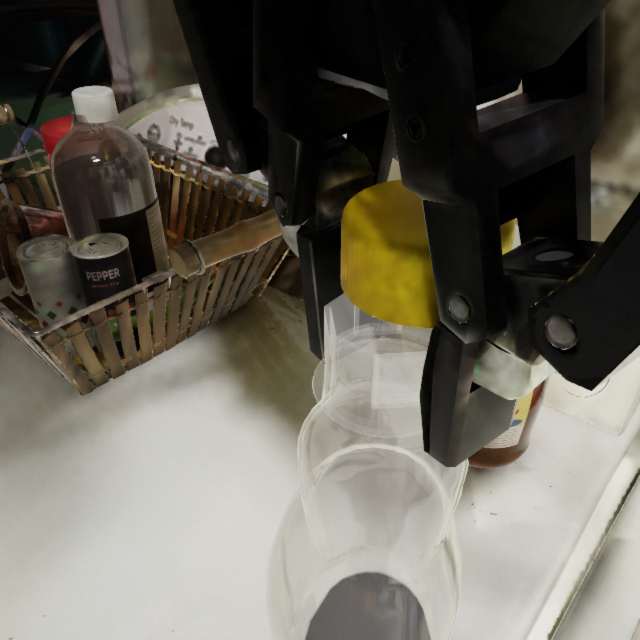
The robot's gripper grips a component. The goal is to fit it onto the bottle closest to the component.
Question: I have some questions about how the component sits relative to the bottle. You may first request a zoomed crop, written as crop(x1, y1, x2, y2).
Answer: crop(250, 70, 620, 440)
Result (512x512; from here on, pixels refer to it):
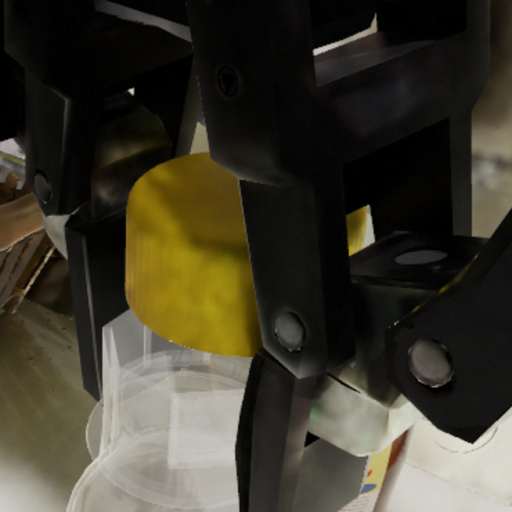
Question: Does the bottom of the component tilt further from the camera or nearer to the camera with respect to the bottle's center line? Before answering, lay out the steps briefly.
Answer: If it were straight, the component would be seen about 60° from end-on
It's seen about 58° from end-on
Its back end leans 60 - 58 = 2° nearer to the camera, so its bottom points further from the camera
Final answer: Further
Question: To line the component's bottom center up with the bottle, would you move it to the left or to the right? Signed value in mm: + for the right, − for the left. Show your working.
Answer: Bottom at (237,292), bottle at (195,341)
Gap along the axis ≈ 5.2 mm
Pushed straight on, it lands at (234,320)
Its miss has a component of 37.6 px to the right
Scale that way ≈ 6.51 px/mm
Offset = 37.6 / 6.51 = 5.8 mm
Final answer: -5.8
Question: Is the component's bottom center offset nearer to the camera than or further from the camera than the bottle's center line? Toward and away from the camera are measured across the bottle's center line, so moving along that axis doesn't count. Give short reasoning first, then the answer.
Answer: Bottom at (237,292), bottle at (195,341)
Gap along the axis ≈ 5.2 mm
Pushed straight on, it lands at (234,320)
Its miss has a component of 24.4 px further from the camera
Scale that way ≈ 3.52 px/mm
Offset = 24.4 / 3.52 = 6.9 mm
Final answer: Further
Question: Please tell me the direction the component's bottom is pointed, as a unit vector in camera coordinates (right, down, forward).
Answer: [0.03, 0.81, 0.58]
